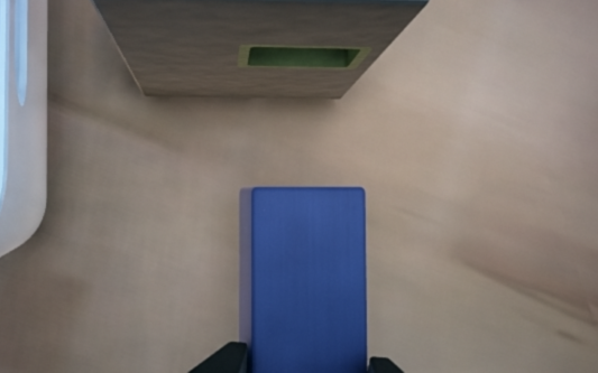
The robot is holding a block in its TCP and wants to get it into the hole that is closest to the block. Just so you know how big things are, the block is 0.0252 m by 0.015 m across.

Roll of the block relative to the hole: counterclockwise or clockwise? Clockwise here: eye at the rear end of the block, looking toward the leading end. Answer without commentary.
clockwise

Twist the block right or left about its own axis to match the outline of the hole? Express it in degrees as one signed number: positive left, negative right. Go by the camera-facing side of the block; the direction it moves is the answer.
10

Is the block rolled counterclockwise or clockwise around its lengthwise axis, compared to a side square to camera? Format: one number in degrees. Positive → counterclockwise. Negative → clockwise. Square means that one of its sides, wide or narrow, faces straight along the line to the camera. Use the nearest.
-17

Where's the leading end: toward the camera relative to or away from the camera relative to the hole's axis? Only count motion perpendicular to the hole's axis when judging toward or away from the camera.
toward

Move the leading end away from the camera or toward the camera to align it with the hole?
away

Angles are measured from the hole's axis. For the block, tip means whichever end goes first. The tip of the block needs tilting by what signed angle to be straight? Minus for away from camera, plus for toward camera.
-4°

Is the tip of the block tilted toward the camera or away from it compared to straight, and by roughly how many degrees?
Toward the camera, 4°

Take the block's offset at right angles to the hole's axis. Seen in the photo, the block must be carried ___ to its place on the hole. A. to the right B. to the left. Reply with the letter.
A

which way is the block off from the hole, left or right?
left

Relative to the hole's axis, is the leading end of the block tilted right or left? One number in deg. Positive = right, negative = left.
0

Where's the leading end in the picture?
(300, 186)

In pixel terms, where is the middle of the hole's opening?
(301, 57)

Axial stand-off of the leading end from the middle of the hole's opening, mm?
32.4 mm

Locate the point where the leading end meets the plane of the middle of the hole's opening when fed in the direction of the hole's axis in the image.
(299, 45)

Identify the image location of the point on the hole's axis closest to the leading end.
(303, 189)

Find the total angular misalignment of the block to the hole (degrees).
4
